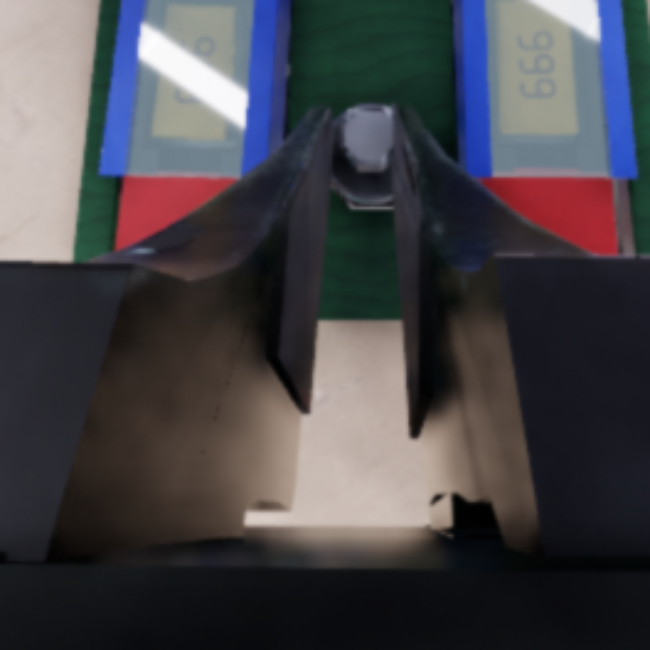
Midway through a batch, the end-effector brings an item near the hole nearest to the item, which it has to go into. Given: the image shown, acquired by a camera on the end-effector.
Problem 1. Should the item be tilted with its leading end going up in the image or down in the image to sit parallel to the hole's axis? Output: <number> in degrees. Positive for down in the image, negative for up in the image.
-12
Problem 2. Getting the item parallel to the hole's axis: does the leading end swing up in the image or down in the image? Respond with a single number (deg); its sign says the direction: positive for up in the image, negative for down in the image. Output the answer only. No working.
12
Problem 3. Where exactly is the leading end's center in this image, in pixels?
[372, 158]
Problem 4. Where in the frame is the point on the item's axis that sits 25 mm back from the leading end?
[369, 137]
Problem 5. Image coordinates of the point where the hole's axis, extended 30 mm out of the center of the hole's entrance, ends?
[368, 158]
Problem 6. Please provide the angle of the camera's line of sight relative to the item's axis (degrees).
11°
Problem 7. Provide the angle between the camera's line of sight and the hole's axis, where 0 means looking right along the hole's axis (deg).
2°
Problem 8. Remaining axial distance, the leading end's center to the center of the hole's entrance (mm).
Hard to tell when looking along the axis: roughly 0 to 14 mm. A look from the side would help.
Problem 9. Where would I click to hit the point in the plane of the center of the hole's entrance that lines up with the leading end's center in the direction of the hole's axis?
[372, 158]
